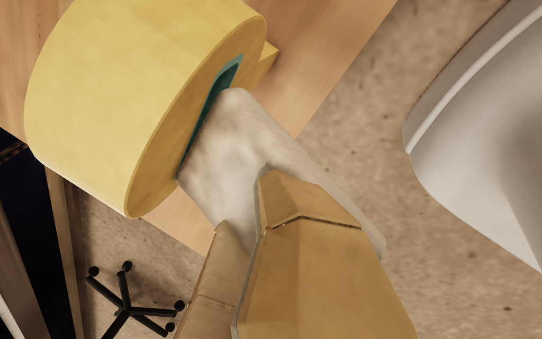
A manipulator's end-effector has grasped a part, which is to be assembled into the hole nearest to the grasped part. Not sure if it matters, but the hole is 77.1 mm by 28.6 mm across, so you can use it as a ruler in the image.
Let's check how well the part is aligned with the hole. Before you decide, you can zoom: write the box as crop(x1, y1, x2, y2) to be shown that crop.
crop(100, 30, 350, 280)
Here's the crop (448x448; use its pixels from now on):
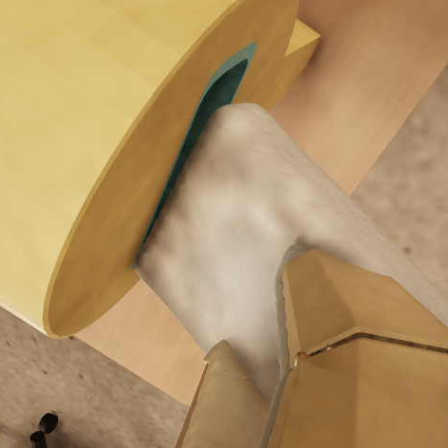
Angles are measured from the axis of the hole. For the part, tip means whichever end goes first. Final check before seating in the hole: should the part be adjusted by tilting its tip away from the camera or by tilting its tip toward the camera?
It should be adjusted by tilting its tip 15° toward the camera.
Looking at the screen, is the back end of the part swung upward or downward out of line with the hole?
downward
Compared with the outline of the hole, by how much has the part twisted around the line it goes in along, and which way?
Clockwise, 5°.
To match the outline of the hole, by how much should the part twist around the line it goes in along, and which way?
Anticlockwise, 5°.
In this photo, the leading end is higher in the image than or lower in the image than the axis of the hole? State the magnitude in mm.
5.2 mm lower
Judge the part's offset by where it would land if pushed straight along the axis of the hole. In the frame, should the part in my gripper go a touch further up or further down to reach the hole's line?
up
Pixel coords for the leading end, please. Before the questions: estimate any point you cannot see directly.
(186,186)
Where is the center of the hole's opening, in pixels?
(188,168)
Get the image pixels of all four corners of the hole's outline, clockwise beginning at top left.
(208,83), (253,52), (174,223), (132,266)
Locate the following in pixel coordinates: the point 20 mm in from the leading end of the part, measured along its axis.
(226,230)
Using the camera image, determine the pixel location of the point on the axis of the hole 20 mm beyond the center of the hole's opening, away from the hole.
(240,203)
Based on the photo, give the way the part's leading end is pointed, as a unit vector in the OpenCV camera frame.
[-0.67, -0.71, 0.21]
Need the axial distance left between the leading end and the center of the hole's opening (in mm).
2.8
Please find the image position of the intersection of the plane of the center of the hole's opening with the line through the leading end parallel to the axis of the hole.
(178,181)
